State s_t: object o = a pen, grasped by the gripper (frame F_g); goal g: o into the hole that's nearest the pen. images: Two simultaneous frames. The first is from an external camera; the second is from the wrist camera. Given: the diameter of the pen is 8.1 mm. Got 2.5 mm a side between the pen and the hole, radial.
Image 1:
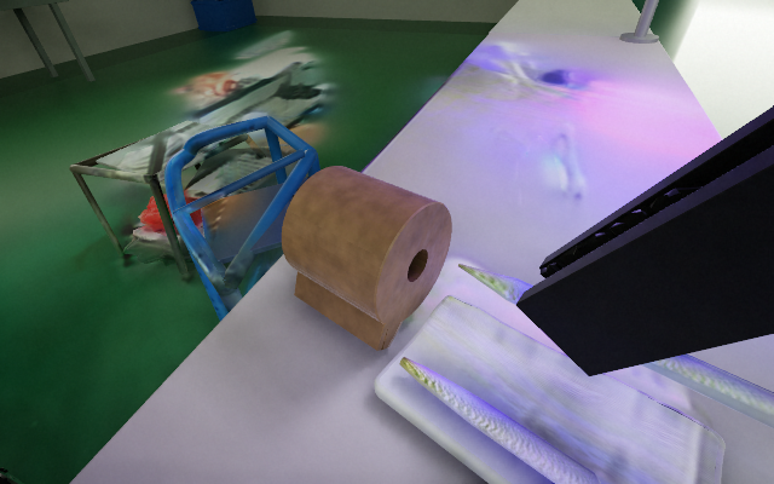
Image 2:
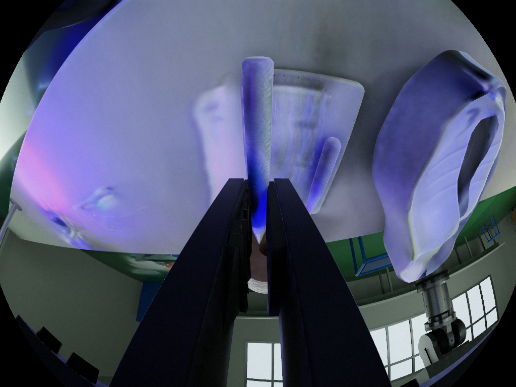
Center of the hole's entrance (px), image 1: (417, 265)
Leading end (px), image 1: (458, 264)
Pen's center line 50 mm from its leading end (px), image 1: (608, 333)
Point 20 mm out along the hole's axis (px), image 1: (465, 289)
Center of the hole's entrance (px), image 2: (268, 247)
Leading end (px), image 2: (259, 243)
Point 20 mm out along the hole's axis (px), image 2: (270, 234)
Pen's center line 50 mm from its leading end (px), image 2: (258, 188)
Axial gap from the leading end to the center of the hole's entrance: 13 mm
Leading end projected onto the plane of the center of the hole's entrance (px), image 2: (258, 250)
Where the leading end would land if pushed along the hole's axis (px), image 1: (428, 250)
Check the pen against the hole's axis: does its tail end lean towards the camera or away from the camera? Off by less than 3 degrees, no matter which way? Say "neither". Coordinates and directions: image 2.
neither
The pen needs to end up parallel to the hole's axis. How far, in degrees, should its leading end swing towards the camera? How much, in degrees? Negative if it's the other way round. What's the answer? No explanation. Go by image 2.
-1
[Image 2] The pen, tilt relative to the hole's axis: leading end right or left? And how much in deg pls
Right, 1 degree
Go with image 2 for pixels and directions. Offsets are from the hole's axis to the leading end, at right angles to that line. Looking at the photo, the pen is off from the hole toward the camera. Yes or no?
Yes
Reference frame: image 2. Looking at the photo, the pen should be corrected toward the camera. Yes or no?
No
